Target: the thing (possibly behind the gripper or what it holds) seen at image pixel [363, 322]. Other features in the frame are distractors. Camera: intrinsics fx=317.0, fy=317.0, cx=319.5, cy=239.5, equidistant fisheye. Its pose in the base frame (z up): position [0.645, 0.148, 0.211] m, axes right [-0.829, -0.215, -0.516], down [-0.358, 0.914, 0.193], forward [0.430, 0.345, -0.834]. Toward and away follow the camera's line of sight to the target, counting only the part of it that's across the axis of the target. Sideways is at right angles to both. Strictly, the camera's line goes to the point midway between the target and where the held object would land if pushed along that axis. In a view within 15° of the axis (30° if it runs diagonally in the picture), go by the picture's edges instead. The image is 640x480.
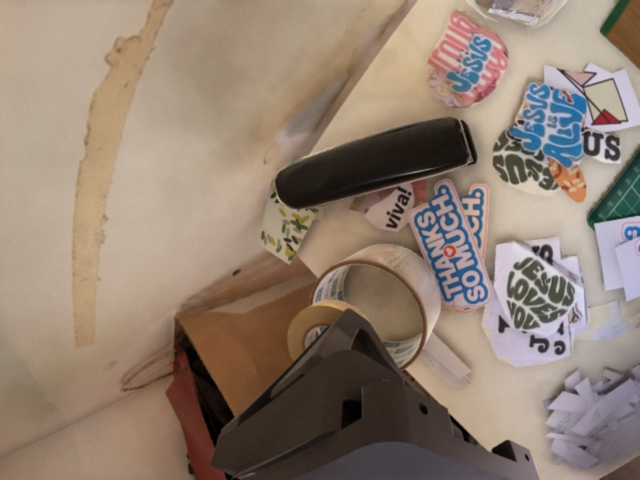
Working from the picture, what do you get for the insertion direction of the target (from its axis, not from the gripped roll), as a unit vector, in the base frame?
[0.00, 0.00, -1.00]
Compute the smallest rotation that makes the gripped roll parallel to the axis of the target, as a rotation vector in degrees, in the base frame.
[-8, 3, 0]
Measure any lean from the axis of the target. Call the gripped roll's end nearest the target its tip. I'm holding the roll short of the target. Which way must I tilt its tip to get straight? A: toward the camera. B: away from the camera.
A
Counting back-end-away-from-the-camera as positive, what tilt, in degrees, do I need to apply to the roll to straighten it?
8 degrees
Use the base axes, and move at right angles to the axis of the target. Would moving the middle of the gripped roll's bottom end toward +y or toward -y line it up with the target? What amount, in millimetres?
+y, 1.0 mm
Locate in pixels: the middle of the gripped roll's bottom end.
(335, 340)
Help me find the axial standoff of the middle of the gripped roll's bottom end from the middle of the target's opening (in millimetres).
30.6 mm
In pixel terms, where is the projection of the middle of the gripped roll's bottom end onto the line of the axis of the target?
(340, 344)
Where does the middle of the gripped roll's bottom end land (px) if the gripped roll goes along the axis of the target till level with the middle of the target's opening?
(358, 318)
